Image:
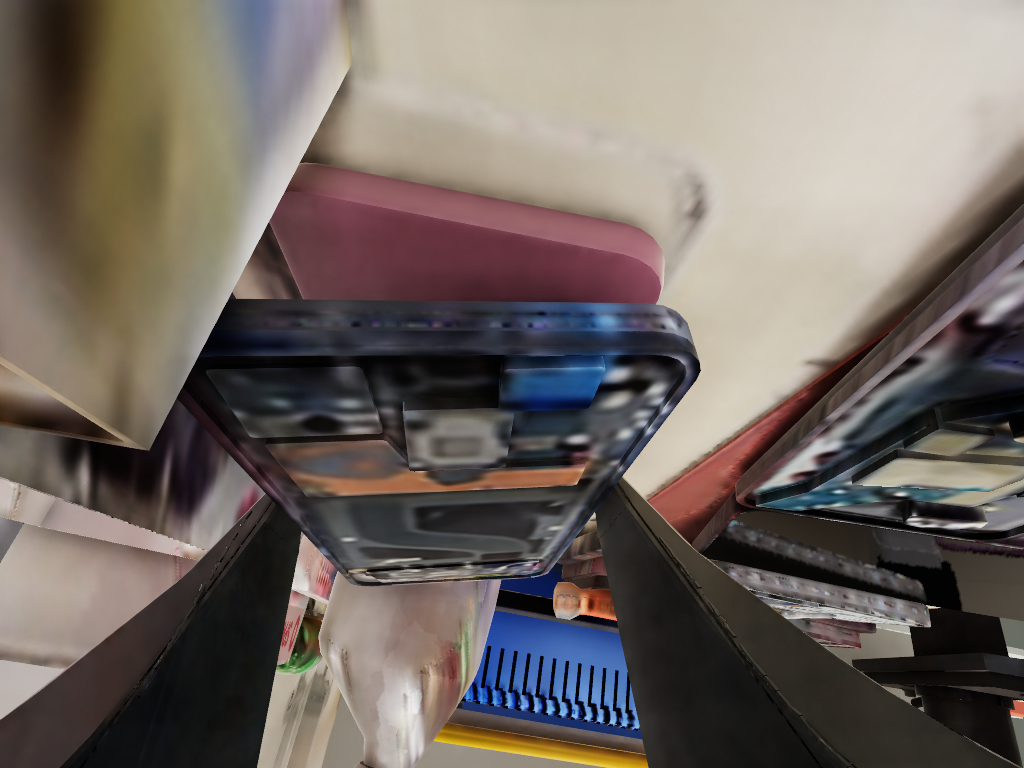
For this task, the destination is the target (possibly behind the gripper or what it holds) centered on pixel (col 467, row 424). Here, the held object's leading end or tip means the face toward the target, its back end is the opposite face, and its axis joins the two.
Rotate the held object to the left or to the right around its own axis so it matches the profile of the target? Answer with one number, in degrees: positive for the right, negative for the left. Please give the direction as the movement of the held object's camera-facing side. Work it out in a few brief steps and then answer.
Across its leading end, its midline runs from (305, 501) to (586, 488)
Matched to the target, that would run from (305, 501) to (586, 488)
So it's rolled about 0°
Answer: 0
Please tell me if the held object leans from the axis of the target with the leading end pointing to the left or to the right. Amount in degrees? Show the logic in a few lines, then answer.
Leading end at (450, 495)
10 mm back along its center line: (451, 533)
If it were straight, that would be at (441, 533)
The difference has a component of 9.1 px to the right
At about 3.93 px/mm, that's 9.1 / 3.93 = 2.3 mm
Its back end leans asin(2.3 / 10) = 13° that way, so its leading end points to the left
Answer: 13 deg left
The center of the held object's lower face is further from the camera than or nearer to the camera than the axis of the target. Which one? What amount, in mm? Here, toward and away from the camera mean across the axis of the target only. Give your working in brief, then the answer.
Leading end at (450, 495), target at (467, 424)
Gap along the axis ≈ 22.9 mm
Pushed straight on, it lands at (467, 416)
Its miss has a component of 7.0 px nearer to the camera
Scale that way ≈ 1.35 px/mm
Offset = 7.0 / 1.35 = 5.2 mm
Answer: 5.2 mm nearer
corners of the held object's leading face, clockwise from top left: (148, 295), (709, 295), (543, 556), (355, 567)
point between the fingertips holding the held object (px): (450, 468)
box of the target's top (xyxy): [271, 193, 650, 508]
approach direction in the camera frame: [0.16, -0.87, 0.47]
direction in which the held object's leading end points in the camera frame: [-0.08, -0.86, 0.50]
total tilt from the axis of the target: 14 deg
